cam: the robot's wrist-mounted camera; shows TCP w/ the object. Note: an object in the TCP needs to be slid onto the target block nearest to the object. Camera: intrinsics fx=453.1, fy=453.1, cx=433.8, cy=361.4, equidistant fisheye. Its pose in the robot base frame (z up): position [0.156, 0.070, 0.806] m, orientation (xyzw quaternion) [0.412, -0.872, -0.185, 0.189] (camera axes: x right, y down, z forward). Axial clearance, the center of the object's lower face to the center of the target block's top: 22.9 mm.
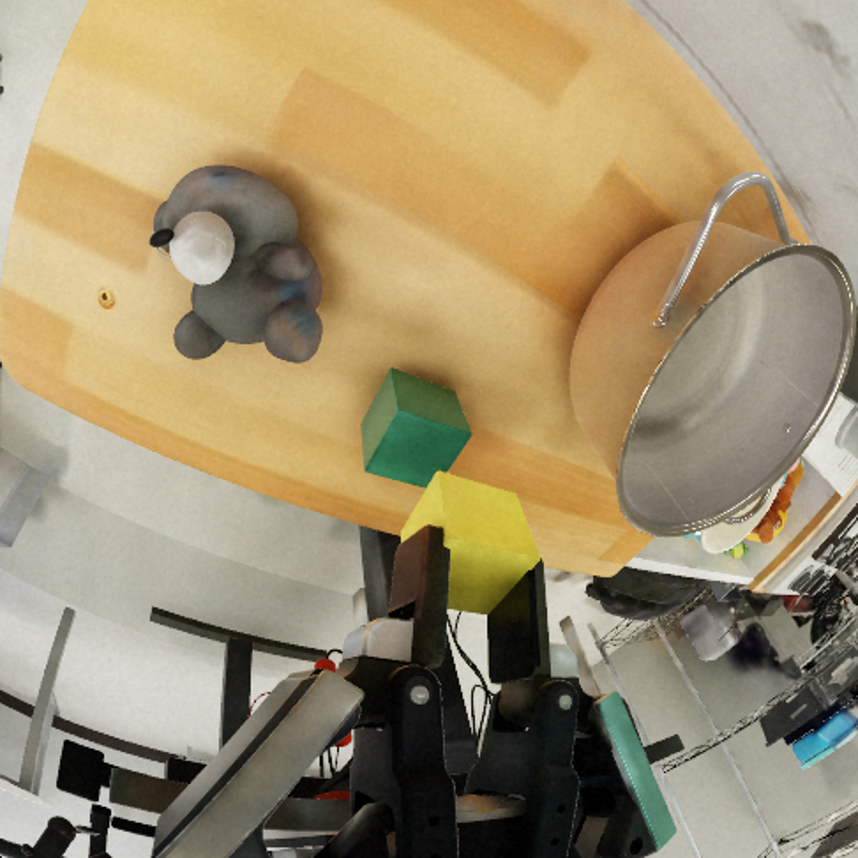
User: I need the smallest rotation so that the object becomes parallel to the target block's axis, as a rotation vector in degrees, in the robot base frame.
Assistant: [0, -7, 0]
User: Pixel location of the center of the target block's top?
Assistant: (418, 454)
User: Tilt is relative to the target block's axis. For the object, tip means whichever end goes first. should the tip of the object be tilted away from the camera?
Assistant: no
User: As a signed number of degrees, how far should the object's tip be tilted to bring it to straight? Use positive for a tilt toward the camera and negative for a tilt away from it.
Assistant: +6°
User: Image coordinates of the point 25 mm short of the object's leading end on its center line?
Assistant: (470, 571)
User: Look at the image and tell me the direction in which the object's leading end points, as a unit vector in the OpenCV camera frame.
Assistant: [-0.10, -0.40, 0.91]
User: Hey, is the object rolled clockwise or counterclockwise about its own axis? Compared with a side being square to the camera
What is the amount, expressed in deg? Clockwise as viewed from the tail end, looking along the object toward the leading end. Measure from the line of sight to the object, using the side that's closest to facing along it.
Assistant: Clockwise, 36°
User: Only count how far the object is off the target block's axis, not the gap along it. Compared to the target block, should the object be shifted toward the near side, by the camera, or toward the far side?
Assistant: Toward the near side, 9.7 mm.
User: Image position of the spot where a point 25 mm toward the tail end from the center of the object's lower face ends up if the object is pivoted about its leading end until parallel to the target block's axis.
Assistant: (476, 574)
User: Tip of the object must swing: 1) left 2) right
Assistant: 1
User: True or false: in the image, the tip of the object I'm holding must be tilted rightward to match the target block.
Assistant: False
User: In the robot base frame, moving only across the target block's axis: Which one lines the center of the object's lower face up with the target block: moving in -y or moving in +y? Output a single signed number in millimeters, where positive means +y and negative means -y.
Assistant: +2.7
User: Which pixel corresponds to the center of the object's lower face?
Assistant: (457, 513)
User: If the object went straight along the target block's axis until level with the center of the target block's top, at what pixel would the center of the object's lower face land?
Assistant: (444, 467)
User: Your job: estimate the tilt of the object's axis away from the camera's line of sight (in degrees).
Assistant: 44°
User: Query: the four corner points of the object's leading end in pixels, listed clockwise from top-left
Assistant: (436, 469), (516, 493), (475, 550), (399, 532)
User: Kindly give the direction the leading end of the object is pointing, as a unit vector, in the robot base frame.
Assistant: [-0.12, 0.00, -0.99]
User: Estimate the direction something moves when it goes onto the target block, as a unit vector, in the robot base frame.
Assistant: [0.00, 0.00, -1.00]
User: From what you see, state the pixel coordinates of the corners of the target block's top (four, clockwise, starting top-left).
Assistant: (398, 409), (474, 434), (434, 491), (362, 472)
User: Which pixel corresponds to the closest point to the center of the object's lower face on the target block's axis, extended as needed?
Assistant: (429, 500)
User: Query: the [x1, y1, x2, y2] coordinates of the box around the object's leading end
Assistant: [399, 469, 516, 550]
